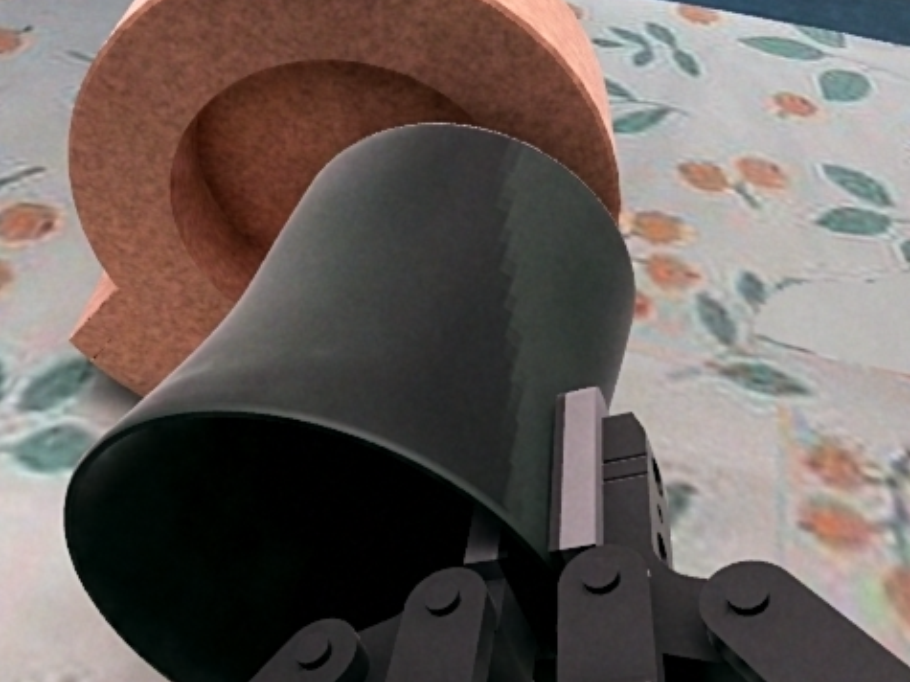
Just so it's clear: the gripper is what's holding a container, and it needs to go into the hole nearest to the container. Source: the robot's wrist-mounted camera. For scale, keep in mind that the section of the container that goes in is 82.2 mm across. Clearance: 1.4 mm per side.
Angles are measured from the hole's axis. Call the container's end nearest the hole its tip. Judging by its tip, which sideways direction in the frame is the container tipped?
Right
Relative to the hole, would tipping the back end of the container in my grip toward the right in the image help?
Yes
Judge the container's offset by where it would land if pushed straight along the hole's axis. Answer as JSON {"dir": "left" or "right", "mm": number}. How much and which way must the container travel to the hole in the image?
{"dir": "left", "mm": 30.0}
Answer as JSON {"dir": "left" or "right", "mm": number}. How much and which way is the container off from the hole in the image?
{"dir": "right", "mm": 30.0}
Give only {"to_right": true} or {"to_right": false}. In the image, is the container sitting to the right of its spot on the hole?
{"to_right": true}
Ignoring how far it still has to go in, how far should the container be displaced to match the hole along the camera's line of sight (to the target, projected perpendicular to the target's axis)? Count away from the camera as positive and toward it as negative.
-1.7 mm
